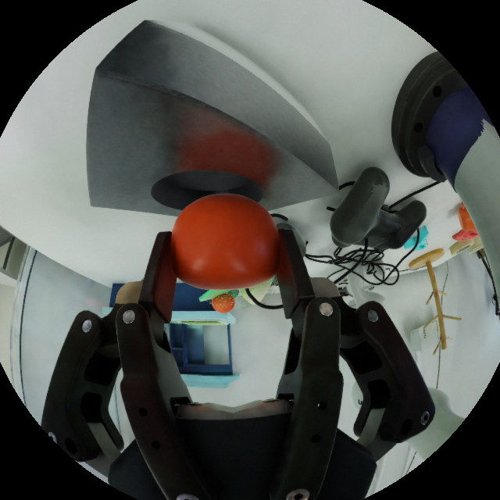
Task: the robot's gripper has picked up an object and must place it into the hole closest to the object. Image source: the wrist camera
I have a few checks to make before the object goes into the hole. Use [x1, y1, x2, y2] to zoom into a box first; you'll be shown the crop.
[60, 80, 310, 330]
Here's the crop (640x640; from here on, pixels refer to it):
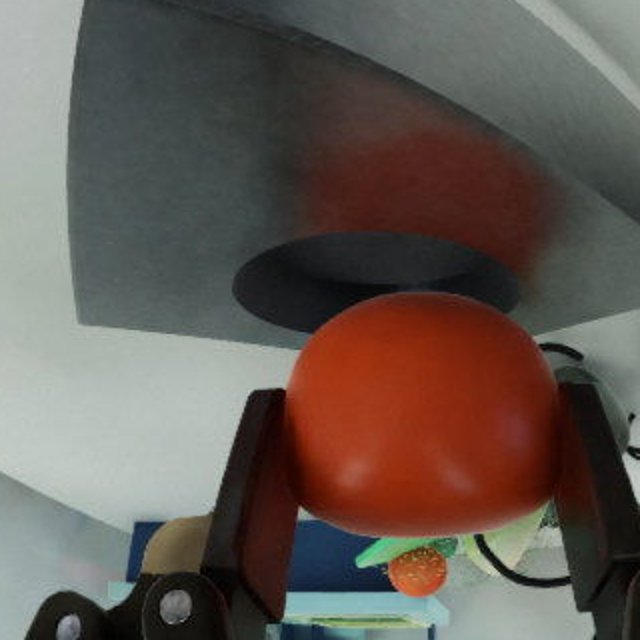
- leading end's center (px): (420, 316)
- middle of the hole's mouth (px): (376, 300)
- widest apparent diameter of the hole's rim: 290 px
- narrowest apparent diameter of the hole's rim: 108 px
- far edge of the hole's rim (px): (381, 339)
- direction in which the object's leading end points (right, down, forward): [-0.03, -1.00, 0.07]
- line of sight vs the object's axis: 72 degrees
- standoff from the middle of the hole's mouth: 0.7 mm
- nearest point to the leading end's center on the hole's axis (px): (376, 303)
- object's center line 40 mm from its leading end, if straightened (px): (422, 509)
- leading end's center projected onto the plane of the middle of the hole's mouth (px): (420, 313)
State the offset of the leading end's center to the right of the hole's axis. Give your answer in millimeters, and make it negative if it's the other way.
8.9
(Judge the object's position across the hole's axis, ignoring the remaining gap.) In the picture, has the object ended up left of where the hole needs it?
No
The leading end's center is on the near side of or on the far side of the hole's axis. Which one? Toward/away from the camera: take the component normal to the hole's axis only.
far side
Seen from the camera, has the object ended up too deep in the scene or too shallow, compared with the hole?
Too deep
